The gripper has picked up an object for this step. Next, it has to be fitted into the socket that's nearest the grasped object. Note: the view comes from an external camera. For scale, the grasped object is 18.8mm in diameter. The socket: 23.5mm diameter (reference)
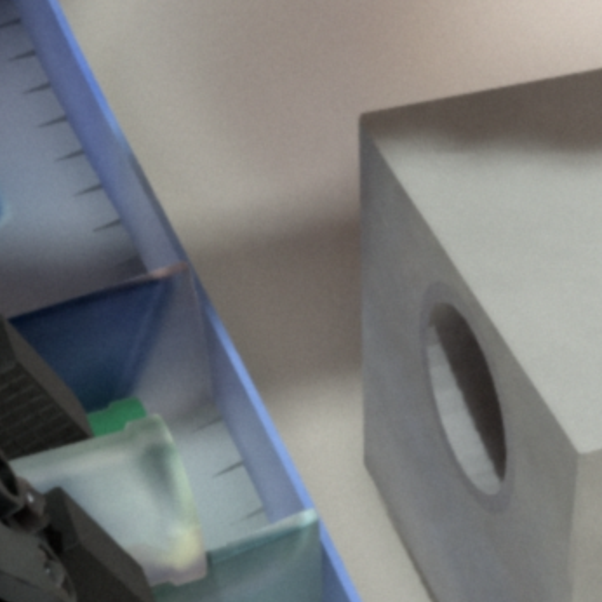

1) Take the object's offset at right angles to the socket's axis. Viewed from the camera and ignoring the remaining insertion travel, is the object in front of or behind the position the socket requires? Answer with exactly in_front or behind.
behind
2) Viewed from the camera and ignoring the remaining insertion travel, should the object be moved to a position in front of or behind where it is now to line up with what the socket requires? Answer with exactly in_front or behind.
in_front
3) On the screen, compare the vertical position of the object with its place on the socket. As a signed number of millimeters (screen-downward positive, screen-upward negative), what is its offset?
+2.0 mm
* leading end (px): (179,495)
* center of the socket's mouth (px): (465,398)
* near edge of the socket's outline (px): (496,389)
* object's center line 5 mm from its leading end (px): (133,509)
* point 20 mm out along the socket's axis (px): (300,443)
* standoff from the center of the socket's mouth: 33.6 mm
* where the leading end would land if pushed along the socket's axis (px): (461,417)
